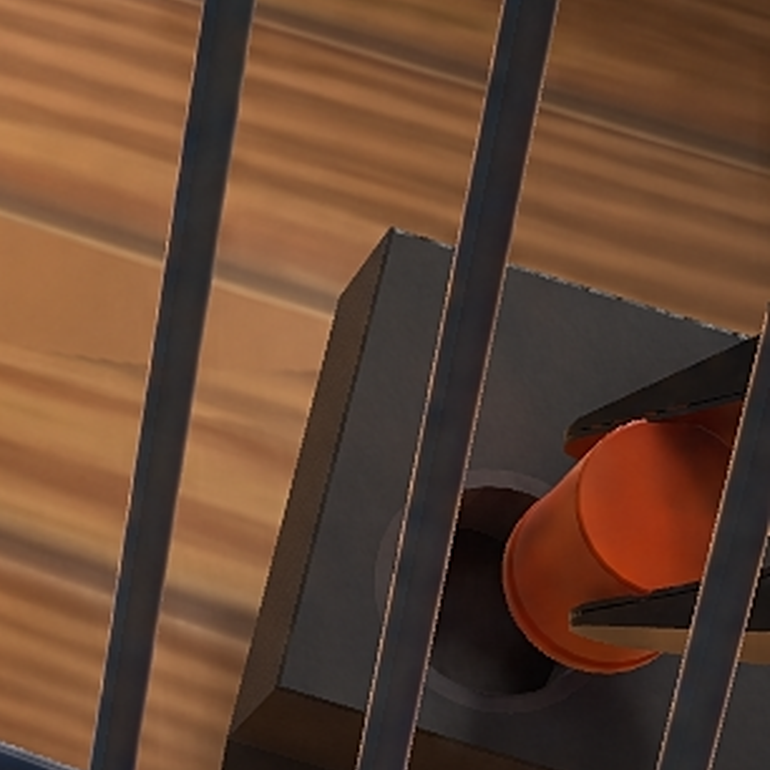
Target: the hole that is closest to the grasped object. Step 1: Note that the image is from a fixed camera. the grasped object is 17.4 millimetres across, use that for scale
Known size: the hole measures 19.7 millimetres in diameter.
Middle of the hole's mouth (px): [497, 590]
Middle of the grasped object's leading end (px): [595, 580]
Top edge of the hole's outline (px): [492, 486]
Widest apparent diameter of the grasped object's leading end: 196 px
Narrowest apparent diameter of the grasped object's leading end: 179 px
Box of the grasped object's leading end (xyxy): [501, 489, 690, 673]
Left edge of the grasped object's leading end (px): [500, 578]
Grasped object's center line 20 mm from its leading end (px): [657, 519]
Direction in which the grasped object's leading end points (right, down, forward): [-0.08, 0.30, 0.95]
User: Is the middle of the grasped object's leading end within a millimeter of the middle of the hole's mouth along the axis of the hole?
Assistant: No
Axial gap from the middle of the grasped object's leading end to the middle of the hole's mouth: 5 mm
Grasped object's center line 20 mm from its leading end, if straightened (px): [664, 522]
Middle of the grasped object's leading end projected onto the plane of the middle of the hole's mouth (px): [578, 595]
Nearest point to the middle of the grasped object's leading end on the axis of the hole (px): [513, 575]
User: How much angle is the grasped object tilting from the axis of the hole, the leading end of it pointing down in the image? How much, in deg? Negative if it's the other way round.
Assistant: +1
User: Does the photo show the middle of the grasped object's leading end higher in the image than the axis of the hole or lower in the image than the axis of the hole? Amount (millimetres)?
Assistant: 0 mm
